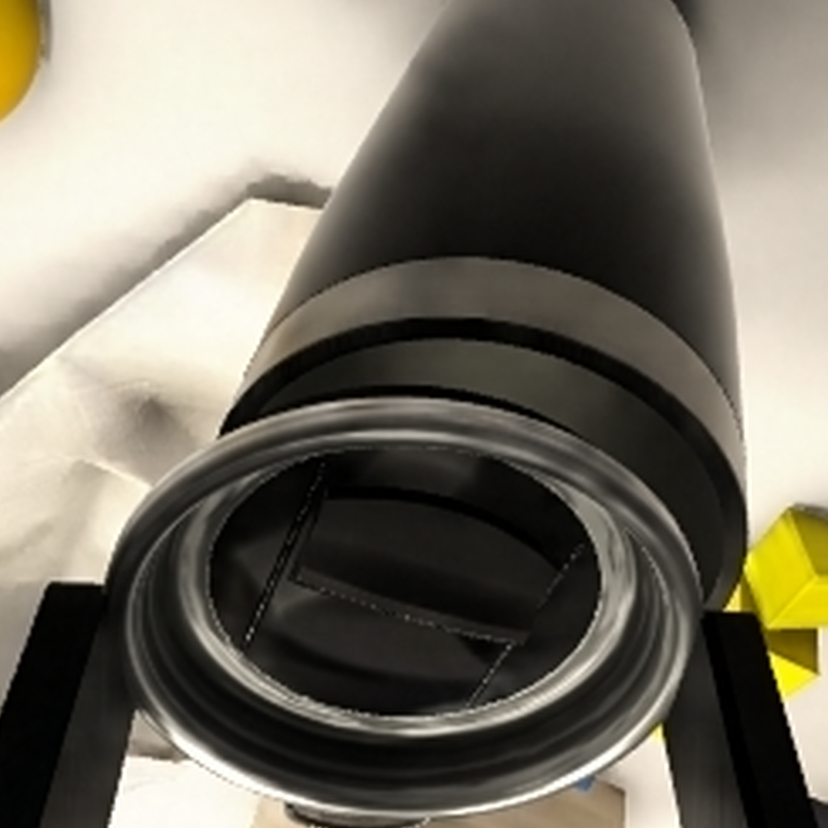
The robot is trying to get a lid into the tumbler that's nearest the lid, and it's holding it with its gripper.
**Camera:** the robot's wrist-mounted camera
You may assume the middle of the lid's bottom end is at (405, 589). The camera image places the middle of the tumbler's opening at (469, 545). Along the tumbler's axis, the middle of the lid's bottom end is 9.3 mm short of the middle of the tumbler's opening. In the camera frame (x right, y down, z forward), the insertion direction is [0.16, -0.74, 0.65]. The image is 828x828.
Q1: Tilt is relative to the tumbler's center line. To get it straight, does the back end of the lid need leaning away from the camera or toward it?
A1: Away from the camera

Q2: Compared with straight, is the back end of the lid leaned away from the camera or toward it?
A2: Toward the camera

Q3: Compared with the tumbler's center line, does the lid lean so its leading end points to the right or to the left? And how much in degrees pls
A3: Left, 9°

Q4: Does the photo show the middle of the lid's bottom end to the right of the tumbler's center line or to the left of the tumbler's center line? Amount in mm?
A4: Left, 7.0 mm
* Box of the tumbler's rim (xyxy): [230, 339, 725, 690]
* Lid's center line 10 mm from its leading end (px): (403, 648)
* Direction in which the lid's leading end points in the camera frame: [0.00, -0.71, 0.71]
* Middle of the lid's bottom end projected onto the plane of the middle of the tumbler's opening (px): (417, 536)
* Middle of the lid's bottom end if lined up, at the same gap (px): (459, 598)
